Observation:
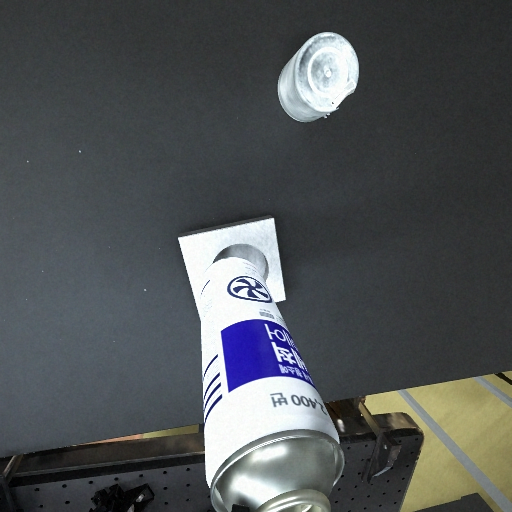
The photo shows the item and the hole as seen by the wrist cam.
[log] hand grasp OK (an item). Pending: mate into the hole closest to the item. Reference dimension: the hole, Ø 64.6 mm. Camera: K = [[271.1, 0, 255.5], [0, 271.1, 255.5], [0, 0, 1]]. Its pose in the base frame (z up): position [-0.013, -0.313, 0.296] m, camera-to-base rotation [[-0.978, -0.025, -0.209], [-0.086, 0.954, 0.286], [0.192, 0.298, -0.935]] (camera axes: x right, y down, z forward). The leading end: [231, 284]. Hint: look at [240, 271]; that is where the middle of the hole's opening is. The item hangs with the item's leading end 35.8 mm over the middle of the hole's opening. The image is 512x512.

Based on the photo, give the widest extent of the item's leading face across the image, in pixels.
61 px
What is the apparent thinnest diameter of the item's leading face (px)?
52 px
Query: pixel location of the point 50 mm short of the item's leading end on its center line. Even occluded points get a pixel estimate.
[239, 314]
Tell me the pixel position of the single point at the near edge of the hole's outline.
[231, 245]
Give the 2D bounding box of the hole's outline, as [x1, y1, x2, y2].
[210, 243, 268, 298]
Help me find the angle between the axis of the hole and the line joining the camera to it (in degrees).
22°
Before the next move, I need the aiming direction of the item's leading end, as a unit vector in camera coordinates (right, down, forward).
[-0.20, -0.40, 0.90]
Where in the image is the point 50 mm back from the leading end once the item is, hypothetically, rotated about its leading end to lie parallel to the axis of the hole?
[238, 308]
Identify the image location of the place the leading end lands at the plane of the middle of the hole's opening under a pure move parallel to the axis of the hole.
[228, 271]
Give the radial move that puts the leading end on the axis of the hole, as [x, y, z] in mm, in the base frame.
[-13.5, 0.8, 0.0]
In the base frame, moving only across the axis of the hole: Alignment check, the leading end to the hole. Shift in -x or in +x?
-x
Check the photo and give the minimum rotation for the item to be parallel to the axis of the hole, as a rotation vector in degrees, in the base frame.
[6, 1, 0]
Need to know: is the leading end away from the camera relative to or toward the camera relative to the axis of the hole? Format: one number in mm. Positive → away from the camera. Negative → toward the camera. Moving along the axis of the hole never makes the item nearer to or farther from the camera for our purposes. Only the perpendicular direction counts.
-5.5
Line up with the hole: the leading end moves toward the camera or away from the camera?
Away
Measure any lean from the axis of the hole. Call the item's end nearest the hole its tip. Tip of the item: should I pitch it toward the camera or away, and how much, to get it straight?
Away, 6°
